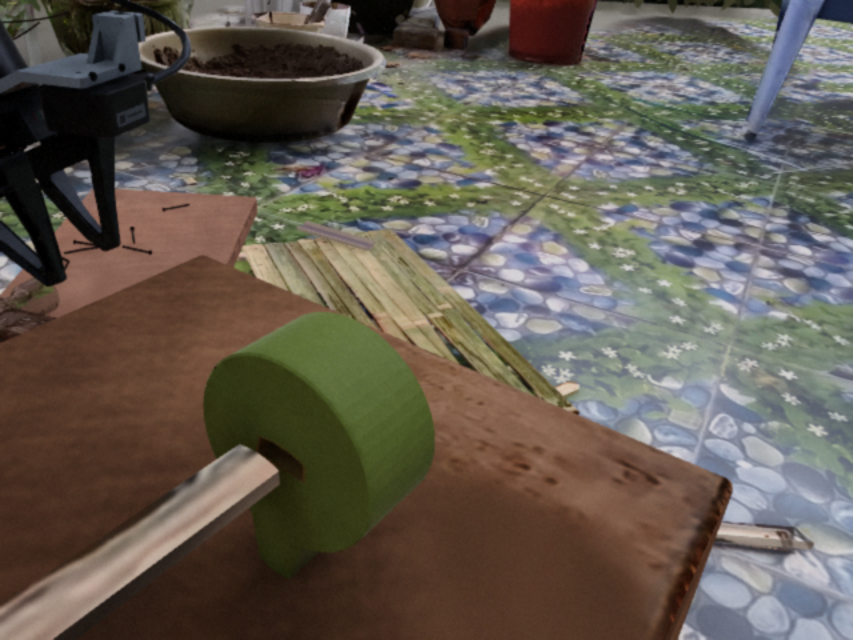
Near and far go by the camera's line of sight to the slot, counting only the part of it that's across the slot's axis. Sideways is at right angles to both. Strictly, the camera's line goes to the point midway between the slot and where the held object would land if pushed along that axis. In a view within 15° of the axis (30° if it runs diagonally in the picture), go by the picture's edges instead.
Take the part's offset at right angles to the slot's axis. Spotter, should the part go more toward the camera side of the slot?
Yes
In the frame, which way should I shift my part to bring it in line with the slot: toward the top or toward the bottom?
bottom
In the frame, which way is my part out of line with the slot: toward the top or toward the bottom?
top
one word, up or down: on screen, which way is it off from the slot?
up
